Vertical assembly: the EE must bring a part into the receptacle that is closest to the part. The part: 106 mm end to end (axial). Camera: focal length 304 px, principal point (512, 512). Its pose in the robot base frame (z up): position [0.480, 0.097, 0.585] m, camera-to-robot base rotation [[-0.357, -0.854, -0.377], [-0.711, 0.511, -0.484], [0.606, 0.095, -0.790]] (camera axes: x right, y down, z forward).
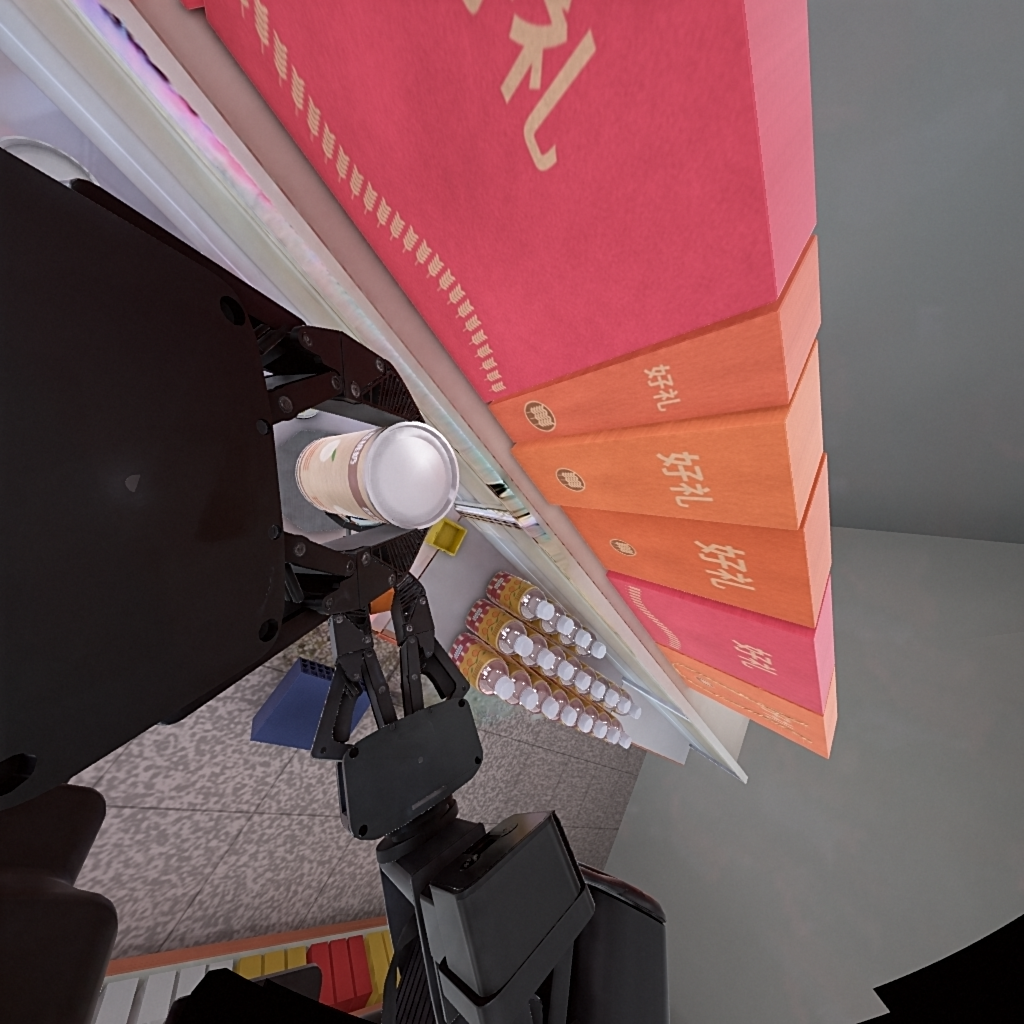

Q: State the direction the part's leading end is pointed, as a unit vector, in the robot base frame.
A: [0.11, 0.21, -0.97]

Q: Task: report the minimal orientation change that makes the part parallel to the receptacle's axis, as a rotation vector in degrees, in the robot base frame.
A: [-12, 6, 0]

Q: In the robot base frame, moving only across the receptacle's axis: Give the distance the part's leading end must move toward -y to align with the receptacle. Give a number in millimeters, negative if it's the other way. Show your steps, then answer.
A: Move to the right ≈ 22.4 mm, along [-0.45, -0.89, 0.00]
Move toward the bottom of the picture ≈ 10.8 mm, along [-0.89, 0.45, 0.00]
y: 22.4 × -0.89 + 10.8 × 0.45 = -15.1 mm
Answer: 15.1

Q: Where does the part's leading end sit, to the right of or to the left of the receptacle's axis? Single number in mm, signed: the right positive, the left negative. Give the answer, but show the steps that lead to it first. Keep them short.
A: Leading end at (340, 475), receptacle at (369, 488)
Gap along the axis ≈ 8.7 mm
Pushed straight in, it lands at (339, 475)
Its miss has a component of 29.4 px to the left
Scale that way ≈ 1.31 px/mm
Offset = 29.4 / 1.31 = 22.4 mm
Answer: -22.4

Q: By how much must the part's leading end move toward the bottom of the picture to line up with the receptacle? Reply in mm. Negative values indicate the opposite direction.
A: 10.8

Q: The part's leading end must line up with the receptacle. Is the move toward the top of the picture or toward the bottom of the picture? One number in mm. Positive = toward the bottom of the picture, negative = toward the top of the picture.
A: 10.8

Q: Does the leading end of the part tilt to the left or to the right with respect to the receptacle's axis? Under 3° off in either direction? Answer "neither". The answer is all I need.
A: Left

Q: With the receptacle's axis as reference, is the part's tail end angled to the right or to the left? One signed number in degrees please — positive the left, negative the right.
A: -14

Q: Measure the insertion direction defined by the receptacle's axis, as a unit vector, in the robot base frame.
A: [0.00, 0.00, -1.00]
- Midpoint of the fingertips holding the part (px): (411, 476)
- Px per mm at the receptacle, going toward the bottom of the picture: 1.2
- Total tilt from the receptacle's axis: 14°
